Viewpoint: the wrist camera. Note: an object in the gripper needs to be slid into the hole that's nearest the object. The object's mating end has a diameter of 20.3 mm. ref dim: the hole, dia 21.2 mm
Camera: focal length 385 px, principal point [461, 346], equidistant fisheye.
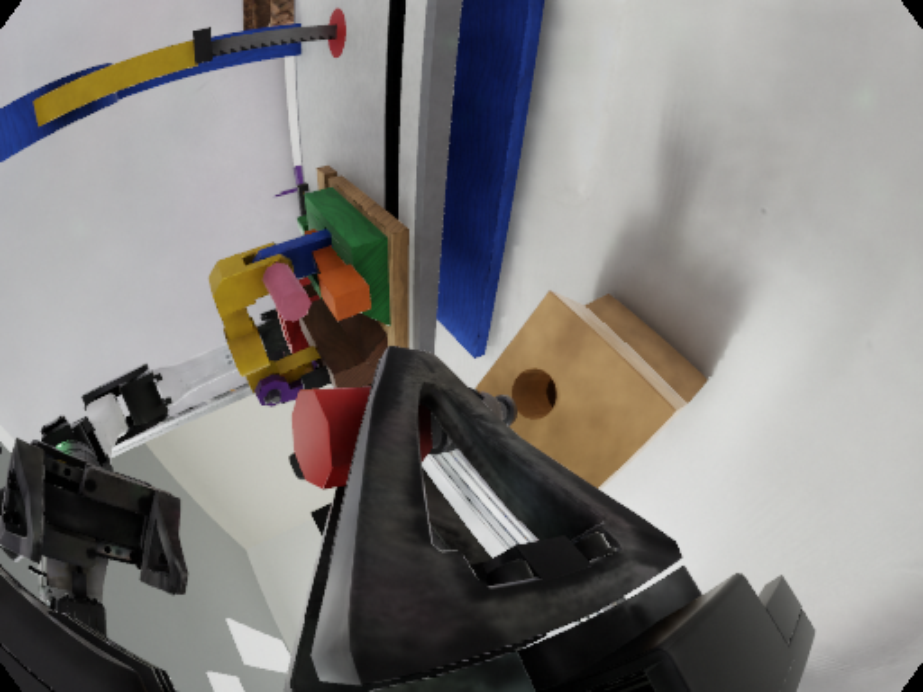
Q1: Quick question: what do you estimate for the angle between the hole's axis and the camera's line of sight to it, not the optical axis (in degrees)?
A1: 29
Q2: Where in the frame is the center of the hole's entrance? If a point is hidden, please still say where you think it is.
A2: [533, 393]
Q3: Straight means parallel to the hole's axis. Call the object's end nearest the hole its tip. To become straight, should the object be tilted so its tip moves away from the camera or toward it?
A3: It should be tilted so its tip moves away from the camera.
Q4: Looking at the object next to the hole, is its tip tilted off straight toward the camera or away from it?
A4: Its tip is tilted off toward the camera.
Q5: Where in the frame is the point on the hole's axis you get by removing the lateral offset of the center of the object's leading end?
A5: [511, 395]
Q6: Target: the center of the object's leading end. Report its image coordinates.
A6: [505, 410]
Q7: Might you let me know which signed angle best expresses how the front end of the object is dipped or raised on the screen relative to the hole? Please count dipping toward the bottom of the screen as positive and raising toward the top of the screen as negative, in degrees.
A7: -2°
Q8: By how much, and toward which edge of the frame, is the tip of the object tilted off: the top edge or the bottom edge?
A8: 2° toward the top edge
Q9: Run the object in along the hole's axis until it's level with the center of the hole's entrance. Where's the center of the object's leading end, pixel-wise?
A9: [528, 407]
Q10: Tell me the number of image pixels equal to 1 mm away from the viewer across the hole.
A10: 2.1
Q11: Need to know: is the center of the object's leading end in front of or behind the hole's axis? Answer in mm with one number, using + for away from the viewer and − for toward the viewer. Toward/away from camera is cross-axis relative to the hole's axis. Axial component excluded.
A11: 3.0
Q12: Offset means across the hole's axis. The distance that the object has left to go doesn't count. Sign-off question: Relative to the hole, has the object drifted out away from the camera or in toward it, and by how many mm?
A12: Out away from the camera, 3.0 mm
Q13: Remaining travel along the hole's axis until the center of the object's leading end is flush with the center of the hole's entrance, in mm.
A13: 17.0 mm
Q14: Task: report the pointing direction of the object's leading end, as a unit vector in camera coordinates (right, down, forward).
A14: [0.70, 0.02, 0.71]
